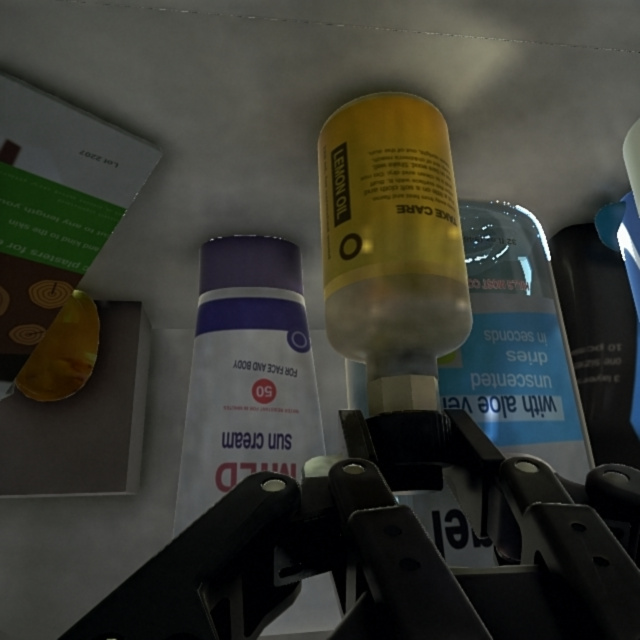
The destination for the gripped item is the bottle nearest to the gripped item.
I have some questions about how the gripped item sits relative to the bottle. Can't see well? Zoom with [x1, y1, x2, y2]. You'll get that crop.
[340, 350, 500, 510]
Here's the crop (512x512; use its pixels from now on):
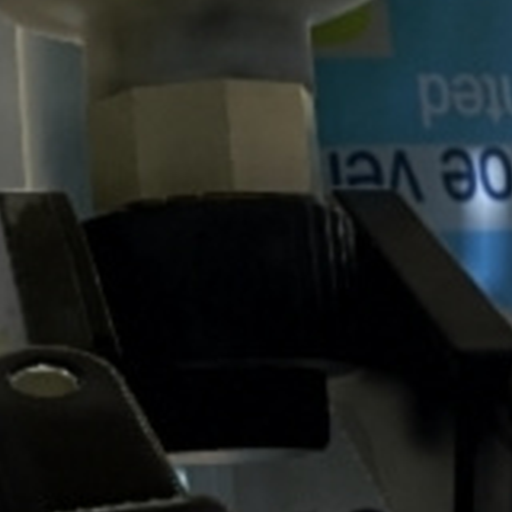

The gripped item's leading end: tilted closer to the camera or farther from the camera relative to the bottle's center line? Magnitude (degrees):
farther, 3.4°

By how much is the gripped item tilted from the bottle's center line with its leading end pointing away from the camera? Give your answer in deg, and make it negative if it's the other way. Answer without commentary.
3.4
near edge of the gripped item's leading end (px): (200, 198)
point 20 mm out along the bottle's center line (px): (229, 430)

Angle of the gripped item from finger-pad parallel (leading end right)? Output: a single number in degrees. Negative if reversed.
-0.2
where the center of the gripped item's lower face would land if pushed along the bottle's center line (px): (202, 210)
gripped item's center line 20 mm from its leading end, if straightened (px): (223, 450)
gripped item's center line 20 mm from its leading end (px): (224, 450)
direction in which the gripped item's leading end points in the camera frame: [-0.03, -0.92, 0.38]
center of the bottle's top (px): (209, 209)

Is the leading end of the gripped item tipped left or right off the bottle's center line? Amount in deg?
left, 0.3°
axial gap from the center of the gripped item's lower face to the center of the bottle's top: 1.8 mm

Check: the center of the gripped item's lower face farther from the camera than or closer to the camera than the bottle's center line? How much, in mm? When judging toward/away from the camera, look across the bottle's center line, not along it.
closer, 0.2 mm
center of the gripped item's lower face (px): (203, 228)
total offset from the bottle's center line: 0.7 mm
